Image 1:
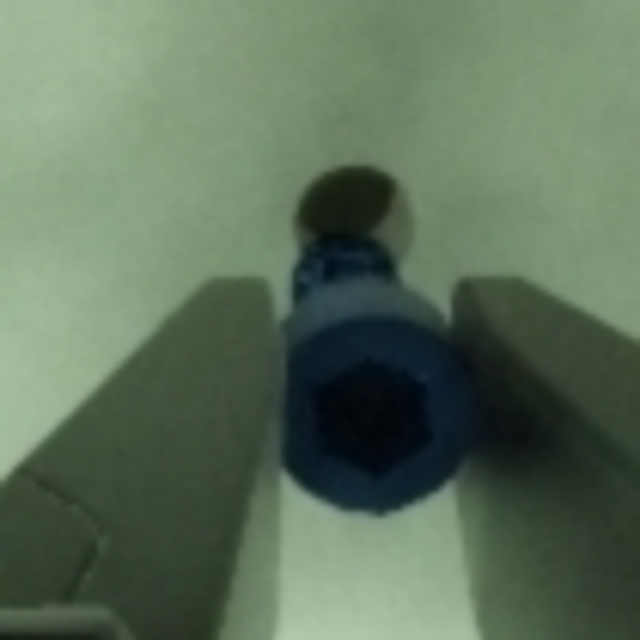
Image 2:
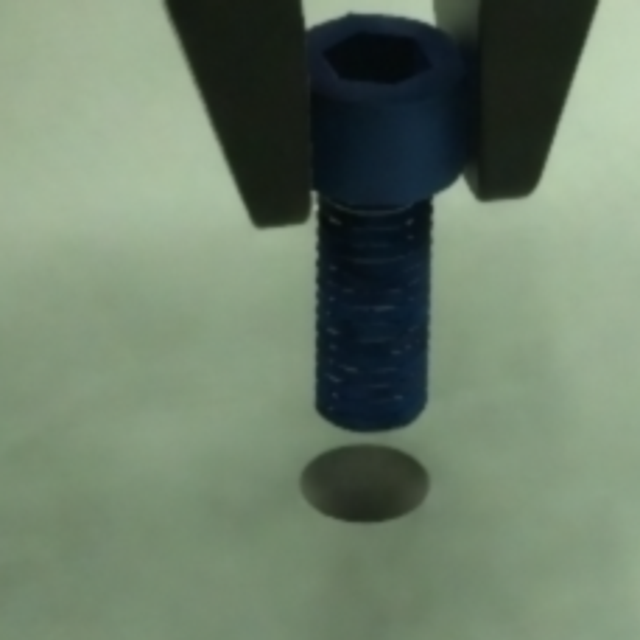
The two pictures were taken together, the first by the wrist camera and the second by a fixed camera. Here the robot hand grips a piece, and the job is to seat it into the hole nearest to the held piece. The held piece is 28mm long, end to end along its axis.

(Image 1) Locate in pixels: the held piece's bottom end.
[344, 280]
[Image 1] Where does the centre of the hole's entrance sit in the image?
[355, 224]
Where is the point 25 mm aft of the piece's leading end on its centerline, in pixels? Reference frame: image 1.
[369, 400]
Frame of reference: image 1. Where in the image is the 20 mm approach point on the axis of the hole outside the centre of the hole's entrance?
[382, 294]
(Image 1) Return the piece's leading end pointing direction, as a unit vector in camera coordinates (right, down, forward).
[0.02, -0.26, 0.96]
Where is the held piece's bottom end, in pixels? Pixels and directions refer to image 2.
[371, 405]
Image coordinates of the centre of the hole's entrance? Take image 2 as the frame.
[364, 482]
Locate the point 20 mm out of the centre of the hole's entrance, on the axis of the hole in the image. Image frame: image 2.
[364, 244]
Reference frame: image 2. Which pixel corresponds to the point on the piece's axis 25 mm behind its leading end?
[377, 94]
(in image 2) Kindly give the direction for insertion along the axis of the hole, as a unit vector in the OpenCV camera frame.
[-0.06, 0.76, 0.65]
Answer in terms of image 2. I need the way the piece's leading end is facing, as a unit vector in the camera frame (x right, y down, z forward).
[-0.07, 0.78, 0.62]
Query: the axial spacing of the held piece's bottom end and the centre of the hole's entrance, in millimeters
4.1 mm
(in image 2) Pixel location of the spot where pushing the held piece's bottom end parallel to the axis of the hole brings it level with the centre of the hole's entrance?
[371, 453]
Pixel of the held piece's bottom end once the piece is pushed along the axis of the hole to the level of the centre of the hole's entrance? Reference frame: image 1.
[339, 267]
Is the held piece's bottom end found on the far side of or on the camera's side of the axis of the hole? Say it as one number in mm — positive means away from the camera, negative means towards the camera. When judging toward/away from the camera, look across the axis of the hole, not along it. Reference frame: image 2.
3.4
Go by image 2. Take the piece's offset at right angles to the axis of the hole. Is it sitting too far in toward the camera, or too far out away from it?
Too far out away from it
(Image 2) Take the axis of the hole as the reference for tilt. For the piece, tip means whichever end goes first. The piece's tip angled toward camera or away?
toward
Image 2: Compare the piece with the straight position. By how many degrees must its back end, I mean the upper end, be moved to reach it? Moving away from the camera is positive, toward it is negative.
-2.1°
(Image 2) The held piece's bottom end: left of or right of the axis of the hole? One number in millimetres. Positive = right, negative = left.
0.4
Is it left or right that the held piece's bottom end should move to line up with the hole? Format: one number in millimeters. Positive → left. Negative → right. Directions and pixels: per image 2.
0.4
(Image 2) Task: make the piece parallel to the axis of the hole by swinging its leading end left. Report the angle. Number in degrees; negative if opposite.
-0.8
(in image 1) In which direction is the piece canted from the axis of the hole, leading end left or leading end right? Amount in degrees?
Right, 1.2°
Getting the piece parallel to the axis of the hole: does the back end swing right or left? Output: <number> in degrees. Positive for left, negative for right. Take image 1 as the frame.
-1.2
